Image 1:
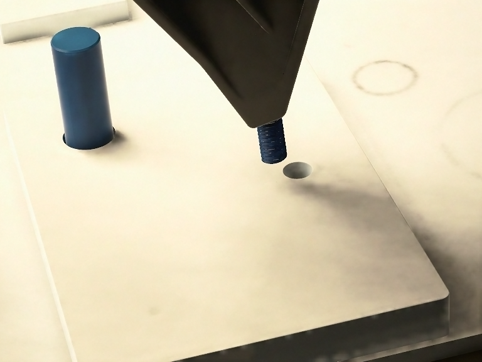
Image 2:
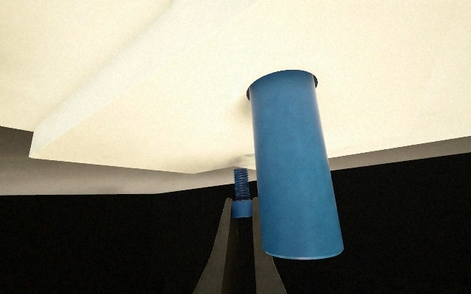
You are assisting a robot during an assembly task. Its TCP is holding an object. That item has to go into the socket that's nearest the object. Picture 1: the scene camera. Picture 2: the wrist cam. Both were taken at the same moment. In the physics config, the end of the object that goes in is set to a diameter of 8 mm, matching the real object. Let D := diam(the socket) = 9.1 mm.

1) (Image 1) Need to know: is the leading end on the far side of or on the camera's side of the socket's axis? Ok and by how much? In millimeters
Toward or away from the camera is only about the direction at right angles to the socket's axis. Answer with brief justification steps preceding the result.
Image 1: leading end at (274, 157), socket at (297, 169)
Image 2: leading end at (240, 169), socket at (251, 155)
Let g be the gap along the axis, d the offset away from image 1's camera, and s the offset to the right in image 1
s ≈ -7.0 mm
In image 1 it looks 4.4 mm out along the axis: 0.82 g + 0.57 d = 4.4
In image 2 it looks -6.9 mm across the axis (right is positive): 0.96 d + 0.28 s = -6.9
Solving: g = 8.9 mm, d = -5.1 mm
So: 5.1 mm to the camera's side

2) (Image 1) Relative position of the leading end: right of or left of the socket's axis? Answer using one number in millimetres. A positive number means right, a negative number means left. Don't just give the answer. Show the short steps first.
Leading end at (274, 157), socket at (297, 169)
Gap along the axis ≈ 8.9 mm
Pushed straight in, it lands at (276, 180)
Its miss has a component of 22.4 px left
Scale that way ≈ 3.21 px/mm
Offset = 22.4 / 3.21 = 7.0 mm
So: -7.0
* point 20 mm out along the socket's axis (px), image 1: (294, 116)
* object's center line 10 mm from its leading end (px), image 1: (270, 129)
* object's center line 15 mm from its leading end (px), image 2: (242, 197)
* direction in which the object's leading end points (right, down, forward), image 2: [-0.07, -0.94, 0.32]
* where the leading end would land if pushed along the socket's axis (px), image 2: (239, 154)

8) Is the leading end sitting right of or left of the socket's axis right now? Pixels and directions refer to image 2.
left
